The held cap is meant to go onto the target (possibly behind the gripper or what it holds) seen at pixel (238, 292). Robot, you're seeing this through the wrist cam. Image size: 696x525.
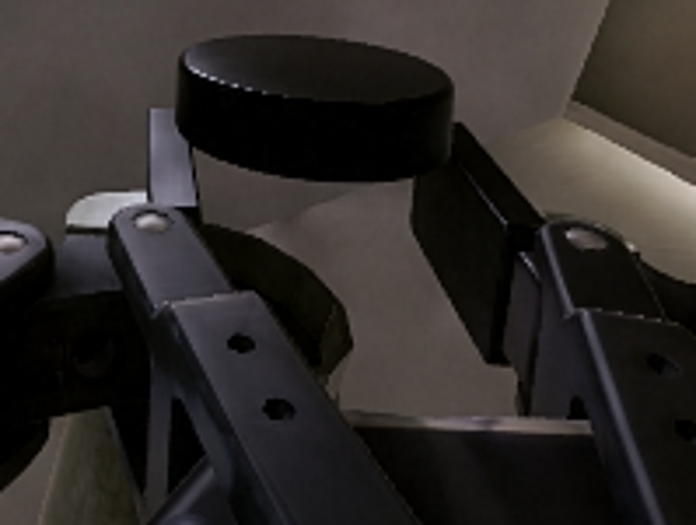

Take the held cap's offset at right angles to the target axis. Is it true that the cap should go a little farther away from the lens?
No
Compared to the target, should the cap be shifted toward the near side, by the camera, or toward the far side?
Toward the near side, 9.6 mm.
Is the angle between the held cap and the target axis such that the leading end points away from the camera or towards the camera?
towards
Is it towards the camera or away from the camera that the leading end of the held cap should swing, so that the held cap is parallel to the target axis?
away
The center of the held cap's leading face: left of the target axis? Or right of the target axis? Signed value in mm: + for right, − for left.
2.7
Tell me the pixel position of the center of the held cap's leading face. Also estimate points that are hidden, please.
(308,132)
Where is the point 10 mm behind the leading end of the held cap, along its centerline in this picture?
(311,74)
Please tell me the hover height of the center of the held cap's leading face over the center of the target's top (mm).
27.1
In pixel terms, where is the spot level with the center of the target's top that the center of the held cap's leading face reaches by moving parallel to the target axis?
(262,270)
